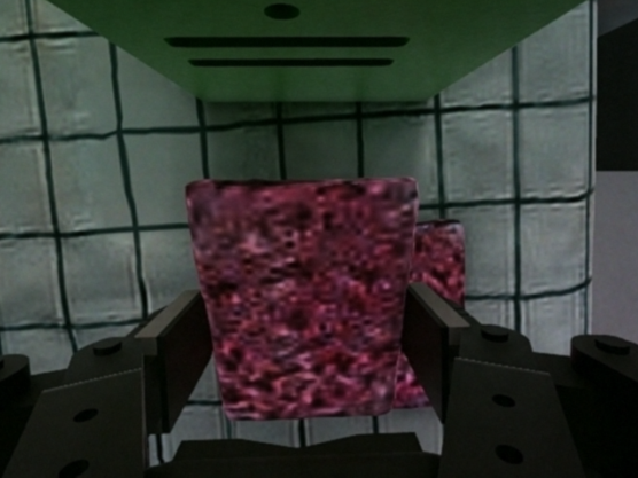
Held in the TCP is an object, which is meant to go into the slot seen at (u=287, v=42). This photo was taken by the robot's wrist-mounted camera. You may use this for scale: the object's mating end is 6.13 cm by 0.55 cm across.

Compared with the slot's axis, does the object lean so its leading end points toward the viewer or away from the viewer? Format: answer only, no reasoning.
Toward

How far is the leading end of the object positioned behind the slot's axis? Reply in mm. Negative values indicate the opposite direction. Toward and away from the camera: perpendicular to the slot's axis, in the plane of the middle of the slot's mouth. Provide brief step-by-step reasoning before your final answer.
Leading end at (300, 178), slot at (287, 42)
Gap along the axis ≈ 35.7 mm
Pushed straight in, it lands at (299, 33)
Its miss has a component of 8.6 px toward the viewer
Scale that way ≈ 1.44 px/mm
Offset = 8.6 / 1.44 = 6.0 mm
Answer: -6.0

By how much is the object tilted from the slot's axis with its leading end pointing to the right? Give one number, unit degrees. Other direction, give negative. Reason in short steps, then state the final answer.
Leading end at (300, 178)
50 mm back along its center line: (305, 324)
If it were straight, that would be at (302, 365)
The difference has a component of 4.8 px to the right
At about 3.42 px/mm, that's 4.8 / 3.42 = 1.4 mm
Its rear end leans asin(1.4 / 50) = 2° that way, so its leading end points to the left
Answer: -2

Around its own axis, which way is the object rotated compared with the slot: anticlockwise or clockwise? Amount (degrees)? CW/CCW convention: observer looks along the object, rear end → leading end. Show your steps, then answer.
Across its leading end, its midline runs from (184, 180) to (416, 175)
Matched to the slot, that would run from (184, 180) to (416, 176)
So it's rolled about 1° clockwise
Answer: Clockwise, 1 deg

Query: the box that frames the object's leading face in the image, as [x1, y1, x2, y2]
[186, 173, 417, 183]

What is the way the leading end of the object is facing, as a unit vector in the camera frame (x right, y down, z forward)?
[-0.01, -0.90, -0.44]

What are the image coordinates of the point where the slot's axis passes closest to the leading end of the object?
(288, 177)
